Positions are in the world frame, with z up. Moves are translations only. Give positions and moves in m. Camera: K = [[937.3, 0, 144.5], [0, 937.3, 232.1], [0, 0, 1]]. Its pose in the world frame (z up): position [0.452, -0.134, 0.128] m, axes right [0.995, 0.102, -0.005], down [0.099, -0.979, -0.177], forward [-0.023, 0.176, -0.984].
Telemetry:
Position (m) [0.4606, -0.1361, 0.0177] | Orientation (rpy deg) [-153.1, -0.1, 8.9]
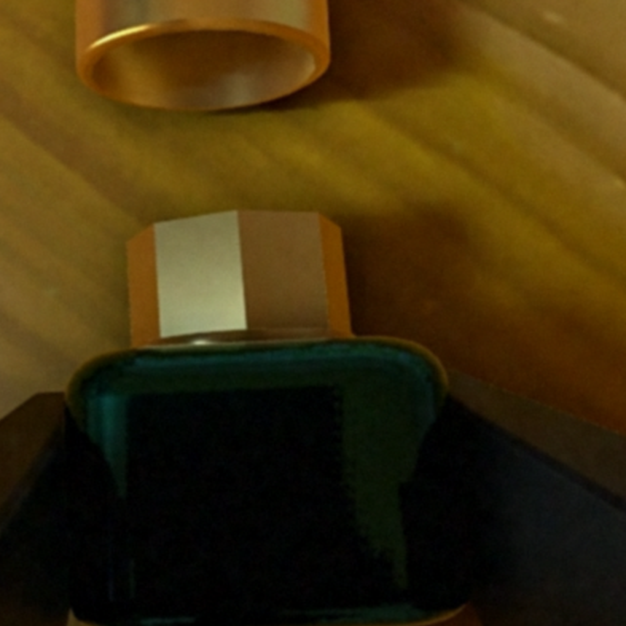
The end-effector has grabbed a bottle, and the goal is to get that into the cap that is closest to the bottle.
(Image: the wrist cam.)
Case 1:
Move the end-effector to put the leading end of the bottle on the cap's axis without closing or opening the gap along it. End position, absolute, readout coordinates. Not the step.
[0.4574, -0.1365, 0.0203]
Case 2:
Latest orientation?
[-153.1, -0.1, 8.9]
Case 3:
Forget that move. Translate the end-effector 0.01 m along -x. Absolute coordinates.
[0.4506, -0.1361, 0.0177]
